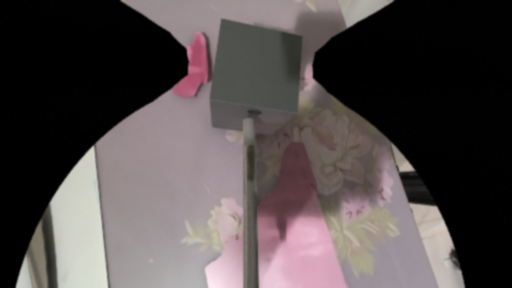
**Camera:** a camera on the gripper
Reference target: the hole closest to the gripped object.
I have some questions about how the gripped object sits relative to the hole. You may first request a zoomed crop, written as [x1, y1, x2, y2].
[200, 90, 300, 190]
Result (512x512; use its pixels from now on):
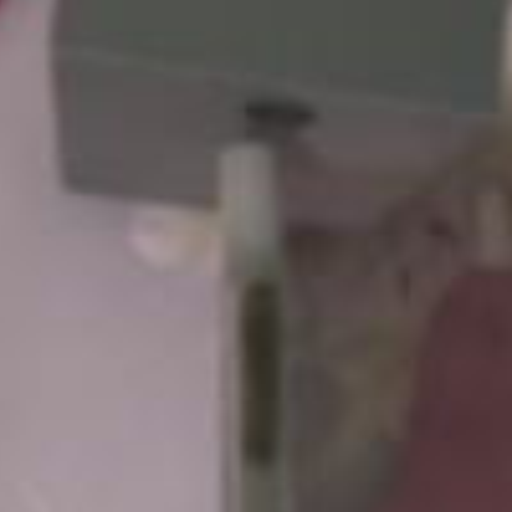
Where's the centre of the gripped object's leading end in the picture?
(251, 155)
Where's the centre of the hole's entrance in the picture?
(280, 114)
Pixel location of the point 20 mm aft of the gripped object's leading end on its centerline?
(253, 295)
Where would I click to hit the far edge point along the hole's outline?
(279, 125)
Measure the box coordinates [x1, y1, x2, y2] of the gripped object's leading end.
[221, 141, 281, 169]
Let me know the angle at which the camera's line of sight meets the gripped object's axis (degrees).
61.6 degrees
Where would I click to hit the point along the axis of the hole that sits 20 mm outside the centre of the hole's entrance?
(265, 260)
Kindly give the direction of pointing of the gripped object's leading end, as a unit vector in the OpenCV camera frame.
[-0.02, -0.93, 0.38]
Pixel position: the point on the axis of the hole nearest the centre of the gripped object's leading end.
(276, 153)
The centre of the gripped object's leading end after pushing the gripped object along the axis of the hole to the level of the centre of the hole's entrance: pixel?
(255, 116)
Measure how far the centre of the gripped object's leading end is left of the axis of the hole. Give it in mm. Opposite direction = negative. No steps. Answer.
3.3
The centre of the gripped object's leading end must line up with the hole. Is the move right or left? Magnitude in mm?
Right, 3.3 mm
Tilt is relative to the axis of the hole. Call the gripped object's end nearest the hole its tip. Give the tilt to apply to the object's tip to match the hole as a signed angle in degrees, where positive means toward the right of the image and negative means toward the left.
+6.1°
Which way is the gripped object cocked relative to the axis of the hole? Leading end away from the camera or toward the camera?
Away
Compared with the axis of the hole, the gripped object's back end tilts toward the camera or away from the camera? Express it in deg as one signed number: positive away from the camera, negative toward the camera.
-11.6
